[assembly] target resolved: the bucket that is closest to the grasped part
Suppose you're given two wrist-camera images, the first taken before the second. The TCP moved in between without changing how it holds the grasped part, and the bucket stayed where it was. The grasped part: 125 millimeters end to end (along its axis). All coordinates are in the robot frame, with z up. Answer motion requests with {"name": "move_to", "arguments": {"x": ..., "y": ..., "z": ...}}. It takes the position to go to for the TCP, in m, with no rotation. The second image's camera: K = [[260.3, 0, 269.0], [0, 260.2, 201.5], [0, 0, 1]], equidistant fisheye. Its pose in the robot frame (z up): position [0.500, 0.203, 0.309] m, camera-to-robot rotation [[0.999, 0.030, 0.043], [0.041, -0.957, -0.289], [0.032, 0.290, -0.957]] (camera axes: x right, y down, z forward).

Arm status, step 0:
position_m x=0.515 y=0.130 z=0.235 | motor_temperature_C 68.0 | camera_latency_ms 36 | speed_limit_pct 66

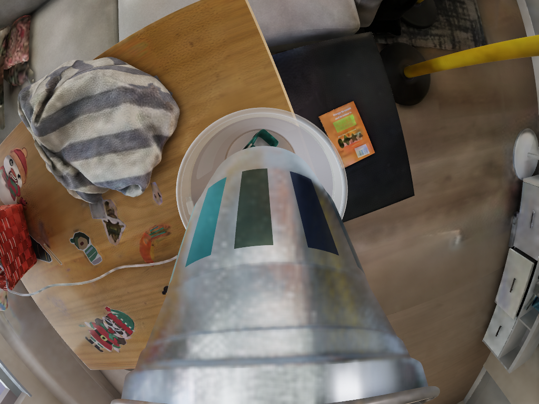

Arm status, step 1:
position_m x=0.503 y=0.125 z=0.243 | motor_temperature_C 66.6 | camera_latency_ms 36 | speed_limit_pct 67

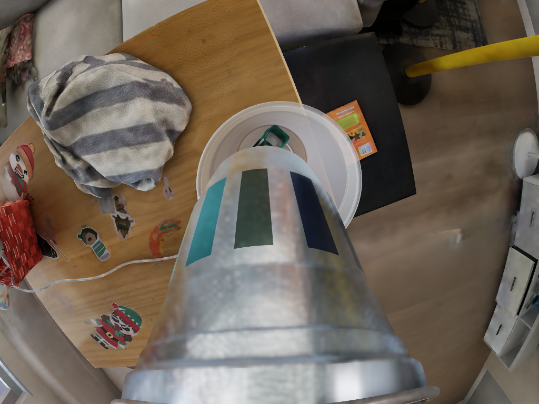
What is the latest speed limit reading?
67%
